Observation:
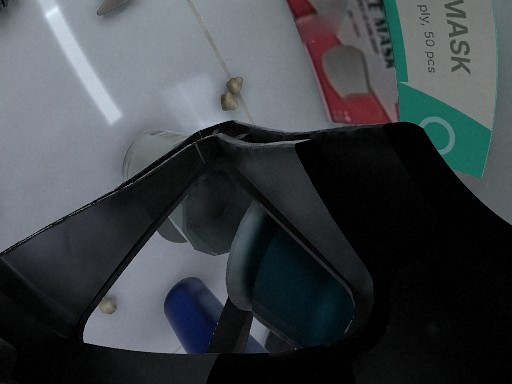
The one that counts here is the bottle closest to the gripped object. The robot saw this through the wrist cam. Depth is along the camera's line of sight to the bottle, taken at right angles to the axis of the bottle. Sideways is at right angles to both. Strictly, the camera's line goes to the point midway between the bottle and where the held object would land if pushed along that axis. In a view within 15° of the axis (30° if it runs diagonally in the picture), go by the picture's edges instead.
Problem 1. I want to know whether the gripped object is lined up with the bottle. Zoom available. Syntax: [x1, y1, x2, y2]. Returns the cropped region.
[100, 130, 330, 360]
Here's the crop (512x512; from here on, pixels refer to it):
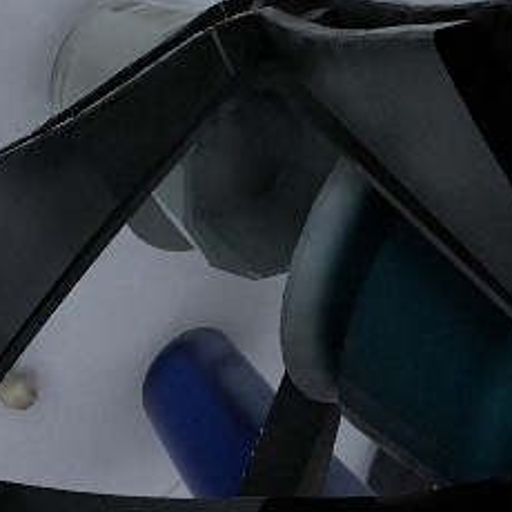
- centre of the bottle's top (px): [283, 183]
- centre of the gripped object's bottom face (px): [424, 239]
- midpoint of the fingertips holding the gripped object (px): [329, 141]
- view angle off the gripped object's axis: 55°
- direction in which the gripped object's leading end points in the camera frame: [-0.62, -0.26, 0.74]
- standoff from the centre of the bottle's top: 25 mm
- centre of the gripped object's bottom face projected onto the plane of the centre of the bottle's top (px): [301, 170]

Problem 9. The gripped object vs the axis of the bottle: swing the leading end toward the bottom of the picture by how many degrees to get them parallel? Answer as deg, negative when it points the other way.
0

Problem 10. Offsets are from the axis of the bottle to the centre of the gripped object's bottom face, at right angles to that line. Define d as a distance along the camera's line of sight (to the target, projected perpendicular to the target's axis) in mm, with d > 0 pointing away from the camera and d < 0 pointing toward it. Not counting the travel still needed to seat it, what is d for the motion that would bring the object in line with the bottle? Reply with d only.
-1

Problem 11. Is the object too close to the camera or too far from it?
Too far
